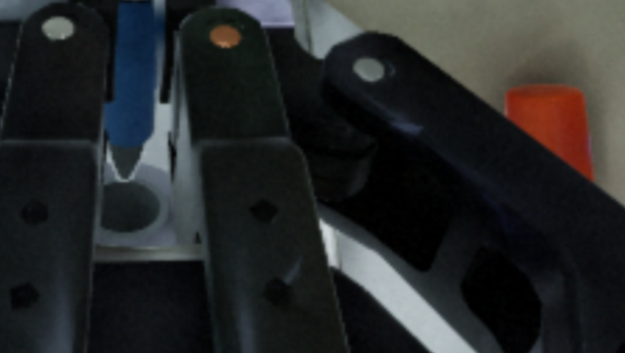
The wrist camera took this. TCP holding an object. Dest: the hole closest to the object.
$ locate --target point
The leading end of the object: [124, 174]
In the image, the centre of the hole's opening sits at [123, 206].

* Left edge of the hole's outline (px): [86, 204]
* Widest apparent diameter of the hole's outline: 74 px
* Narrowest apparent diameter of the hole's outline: 50 px
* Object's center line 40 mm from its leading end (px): [132, 41]
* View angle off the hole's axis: 49°
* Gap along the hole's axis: 16 mm
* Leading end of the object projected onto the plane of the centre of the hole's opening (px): [121, 229]

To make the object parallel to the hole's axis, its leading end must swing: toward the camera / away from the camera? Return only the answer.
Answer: Toward

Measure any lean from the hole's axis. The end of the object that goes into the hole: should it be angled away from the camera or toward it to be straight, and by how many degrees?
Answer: Toward the camera, 12°

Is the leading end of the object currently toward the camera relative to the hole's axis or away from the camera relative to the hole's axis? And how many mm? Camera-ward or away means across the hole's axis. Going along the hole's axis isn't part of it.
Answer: Toward, 8 mm

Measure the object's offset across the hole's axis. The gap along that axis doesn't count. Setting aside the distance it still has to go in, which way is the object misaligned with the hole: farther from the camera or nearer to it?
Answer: Nearer
